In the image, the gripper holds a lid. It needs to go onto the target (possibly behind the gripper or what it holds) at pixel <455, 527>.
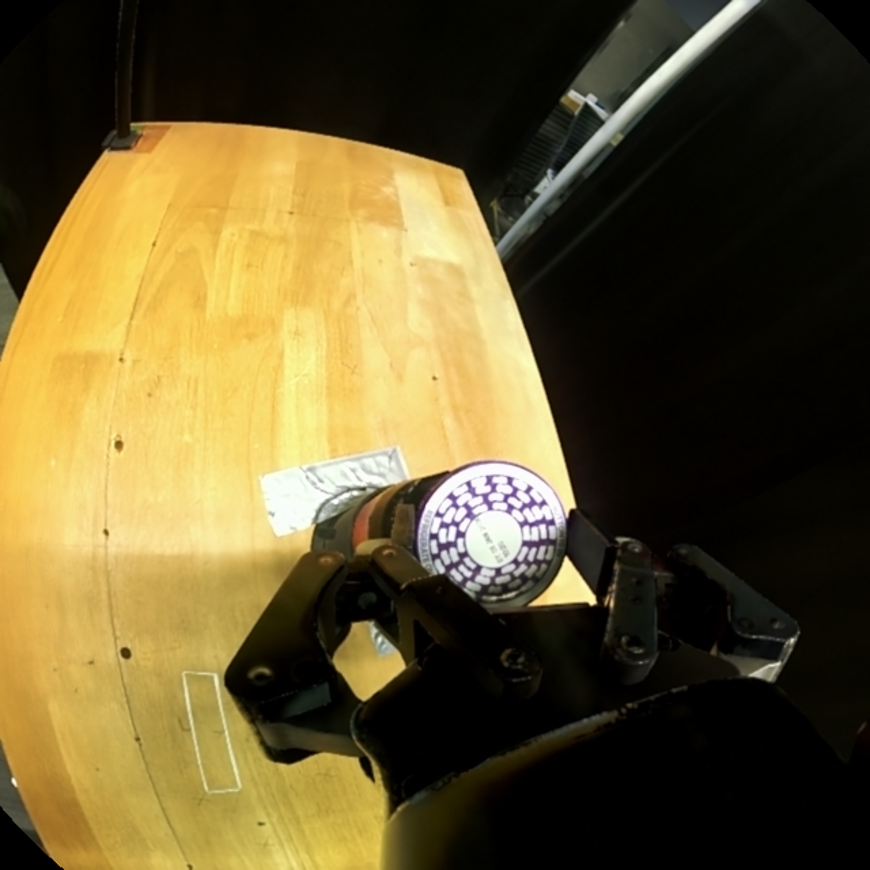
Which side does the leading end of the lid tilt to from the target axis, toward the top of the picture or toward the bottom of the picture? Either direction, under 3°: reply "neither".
Up
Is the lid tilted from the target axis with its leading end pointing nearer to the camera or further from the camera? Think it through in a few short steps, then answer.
Leading end at (490, 537)
10 mm back along its center line: (495, 540)
If it were straight, that would be at (503, 534)
The difference has a component of 8.4 px nearer to the camera
At about 2.0 px/mm, that's 8.4 / 2.0 = 4.2 mm
Its back end leans asin(4.2 / 10) = 25° that way, so its leading end points further from the camera
=> Further
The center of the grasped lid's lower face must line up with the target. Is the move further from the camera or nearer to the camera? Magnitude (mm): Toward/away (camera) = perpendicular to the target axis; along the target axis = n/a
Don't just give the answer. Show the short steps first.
Leading end at (490, 537), target at (455, 527)
Gap along the axis ≈ 32.4 mm
Pushed straight on, it lands at (455, 546)
Its miss has a component of 5.5 px nearer to the camera
Scale that way ≈ 1.74 px/mm
Offset = 5.5 / 1.74 = 3.2 mm
=> Further, 3.2 mm
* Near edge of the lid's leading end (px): (413, 554)
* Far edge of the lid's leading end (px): (561, 519)
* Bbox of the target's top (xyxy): [399, 470, 503, 586]
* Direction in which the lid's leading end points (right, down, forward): [-0.06, 0.15, 0.99]
